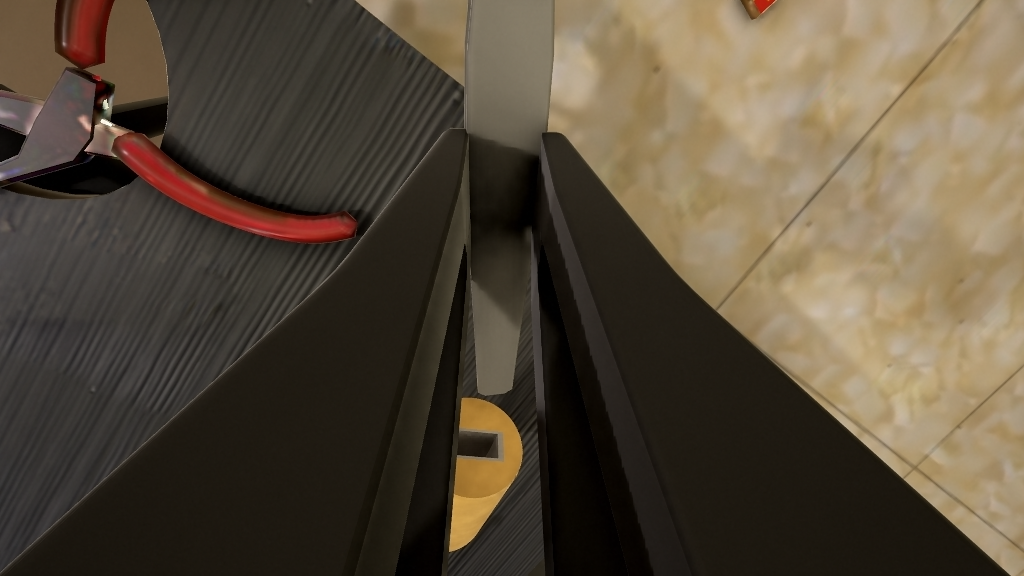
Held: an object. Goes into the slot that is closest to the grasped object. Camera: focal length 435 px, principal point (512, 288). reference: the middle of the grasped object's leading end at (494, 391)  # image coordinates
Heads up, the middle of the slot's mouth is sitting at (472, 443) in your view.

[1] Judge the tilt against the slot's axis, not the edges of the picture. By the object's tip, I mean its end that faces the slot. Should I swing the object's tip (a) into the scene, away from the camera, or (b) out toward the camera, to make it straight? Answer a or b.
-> b
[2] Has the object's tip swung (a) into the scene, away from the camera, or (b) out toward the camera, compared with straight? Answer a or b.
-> a
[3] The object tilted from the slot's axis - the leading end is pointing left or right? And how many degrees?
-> 12.2° right
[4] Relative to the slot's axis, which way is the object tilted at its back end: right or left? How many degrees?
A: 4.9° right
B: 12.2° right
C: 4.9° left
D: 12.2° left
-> D
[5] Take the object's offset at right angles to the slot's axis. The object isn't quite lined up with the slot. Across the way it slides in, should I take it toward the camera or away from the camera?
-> toward
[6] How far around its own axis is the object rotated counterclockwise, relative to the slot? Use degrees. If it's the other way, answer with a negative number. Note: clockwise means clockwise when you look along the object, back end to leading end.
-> +6.7
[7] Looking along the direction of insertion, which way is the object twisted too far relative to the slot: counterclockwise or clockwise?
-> counterclockwise
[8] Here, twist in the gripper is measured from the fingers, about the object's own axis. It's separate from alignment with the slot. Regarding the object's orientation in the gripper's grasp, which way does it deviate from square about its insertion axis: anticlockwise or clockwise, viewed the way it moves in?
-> Anticlockwise
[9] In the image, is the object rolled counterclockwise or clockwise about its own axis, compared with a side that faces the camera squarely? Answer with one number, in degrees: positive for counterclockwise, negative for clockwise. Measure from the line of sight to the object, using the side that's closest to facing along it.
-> +9.6
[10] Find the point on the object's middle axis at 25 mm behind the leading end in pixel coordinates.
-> (497, 319)
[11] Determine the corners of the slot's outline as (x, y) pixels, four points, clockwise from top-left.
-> (446, 429), (497, 433), (498, 458), (444, 454)
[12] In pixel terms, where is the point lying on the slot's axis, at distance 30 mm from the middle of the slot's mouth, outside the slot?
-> (501, 381)
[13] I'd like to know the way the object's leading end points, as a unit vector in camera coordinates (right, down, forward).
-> [-0.05, 0.72, 0.69]
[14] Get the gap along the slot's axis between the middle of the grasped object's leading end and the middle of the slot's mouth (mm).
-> 23.3
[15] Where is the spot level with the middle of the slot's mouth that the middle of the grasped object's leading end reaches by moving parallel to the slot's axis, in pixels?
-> (473, 437)
